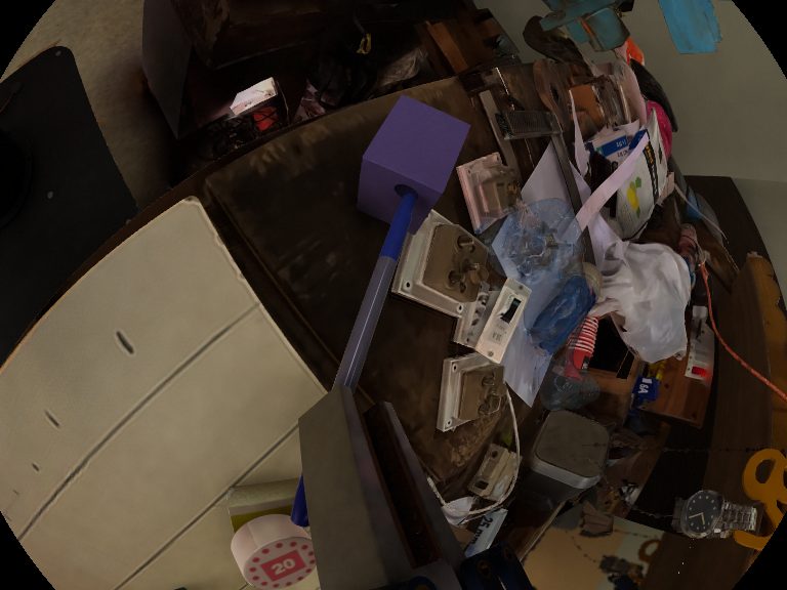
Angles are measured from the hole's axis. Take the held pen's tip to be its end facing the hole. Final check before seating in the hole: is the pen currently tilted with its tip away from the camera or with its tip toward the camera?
It is tilted with its tip 12° away from the camera.
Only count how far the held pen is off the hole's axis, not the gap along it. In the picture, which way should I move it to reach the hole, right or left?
left
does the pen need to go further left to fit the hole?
yes
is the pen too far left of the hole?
no
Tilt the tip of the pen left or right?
Right
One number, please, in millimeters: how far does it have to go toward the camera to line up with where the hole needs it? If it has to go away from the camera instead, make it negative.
-3 mm
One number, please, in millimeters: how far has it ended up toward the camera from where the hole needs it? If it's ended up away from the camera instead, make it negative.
+3 mm
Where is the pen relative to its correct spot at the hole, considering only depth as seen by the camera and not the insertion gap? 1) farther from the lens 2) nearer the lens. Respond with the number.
2
